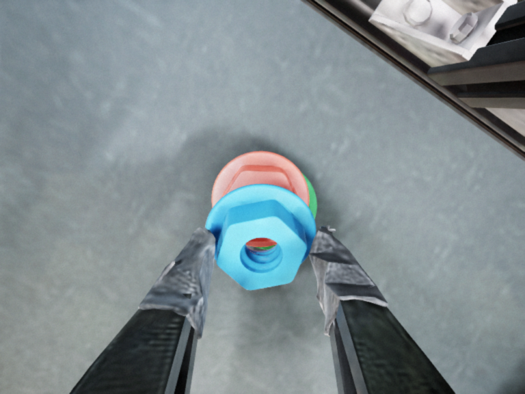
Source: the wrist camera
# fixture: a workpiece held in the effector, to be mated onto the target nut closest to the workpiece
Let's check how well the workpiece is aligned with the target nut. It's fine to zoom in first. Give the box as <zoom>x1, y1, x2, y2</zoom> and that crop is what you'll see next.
<zoom>170, 120, 380, 330</zoom>
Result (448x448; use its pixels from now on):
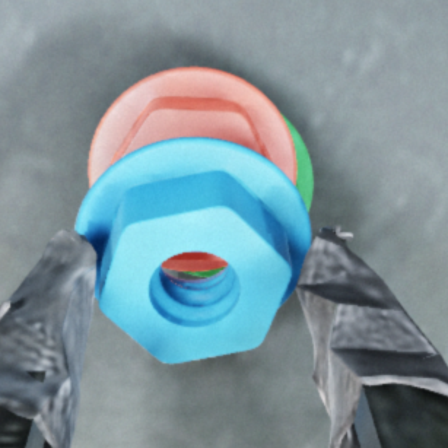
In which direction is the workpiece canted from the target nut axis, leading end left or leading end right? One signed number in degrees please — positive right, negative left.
0
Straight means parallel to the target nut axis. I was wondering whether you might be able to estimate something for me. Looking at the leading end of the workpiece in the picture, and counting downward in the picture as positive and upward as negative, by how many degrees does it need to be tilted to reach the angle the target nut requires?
+16°
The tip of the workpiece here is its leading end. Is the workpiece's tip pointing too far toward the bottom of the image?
No
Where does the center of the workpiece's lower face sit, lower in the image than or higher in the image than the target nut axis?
Lower
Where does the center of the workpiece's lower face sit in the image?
[192, 239]
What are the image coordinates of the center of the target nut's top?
[194, 186]
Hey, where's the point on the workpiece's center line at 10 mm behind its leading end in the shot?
[194, 278]
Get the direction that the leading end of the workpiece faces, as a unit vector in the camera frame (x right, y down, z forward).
[-0.02, -0.47, 0.88]
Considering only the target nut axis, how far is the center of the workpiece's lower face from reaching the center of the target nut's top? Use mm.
Unclear from nearly end-on: about 0 to 11 mm. A side view would help.
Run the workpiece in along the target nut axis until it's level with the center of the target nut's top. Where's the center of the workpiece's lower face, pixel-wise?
[191, 223]
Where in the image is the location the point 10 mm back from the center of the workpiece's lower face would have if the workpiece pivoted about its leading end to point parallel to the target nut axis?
[194, 260]
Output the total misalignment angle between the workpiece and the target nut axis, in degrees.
16°
